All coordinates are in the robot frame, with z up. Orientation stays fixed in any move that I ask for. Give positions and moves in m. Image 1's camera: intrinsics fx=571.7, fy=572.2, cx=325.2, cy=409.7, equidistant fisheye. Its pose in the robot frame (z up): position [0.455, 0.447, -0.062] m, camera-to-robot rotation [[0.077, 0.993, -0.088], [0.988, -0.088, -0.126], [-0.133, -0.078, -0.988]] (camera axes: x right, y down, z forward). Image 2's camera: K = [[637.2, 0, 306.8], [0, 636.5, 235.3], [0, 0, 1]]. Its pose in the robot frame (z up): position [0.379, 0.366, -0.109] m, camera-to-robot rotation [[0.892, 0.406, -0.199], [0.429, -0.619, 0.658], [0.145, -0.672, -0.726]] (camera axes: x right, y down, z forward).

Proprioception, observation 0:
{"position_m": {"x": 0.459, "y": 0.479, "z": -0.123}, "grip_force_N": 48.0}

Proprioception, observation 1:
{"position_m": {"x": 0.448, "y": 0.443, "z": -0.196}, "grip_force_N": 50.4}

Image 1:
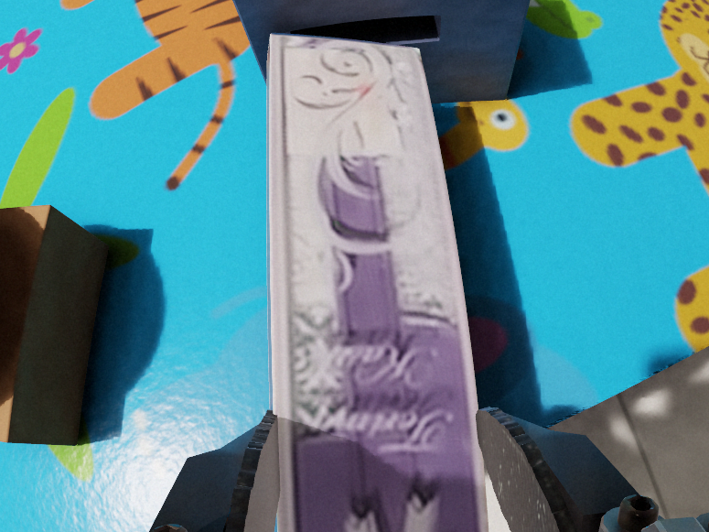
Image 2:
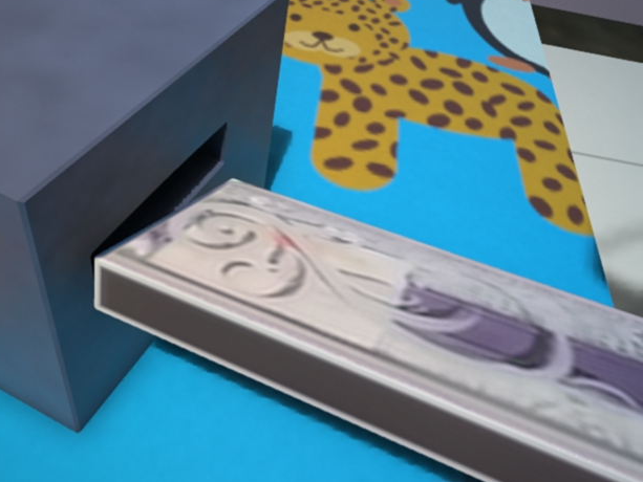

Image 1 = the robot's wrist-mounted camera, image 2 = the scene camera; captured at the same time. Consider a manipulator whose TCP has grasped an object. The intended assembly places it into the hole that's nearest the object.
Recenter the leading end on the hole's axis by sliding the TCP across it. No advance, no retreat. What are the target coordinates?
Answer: {"x": 0.448, "y": 0.451, "z": -0.196}
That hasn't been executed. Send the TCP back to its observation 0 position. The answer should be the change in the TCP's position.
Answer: {"x": 0.011, "y": 0.036, "z": 0.073}
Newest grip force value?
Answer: 50.4 N
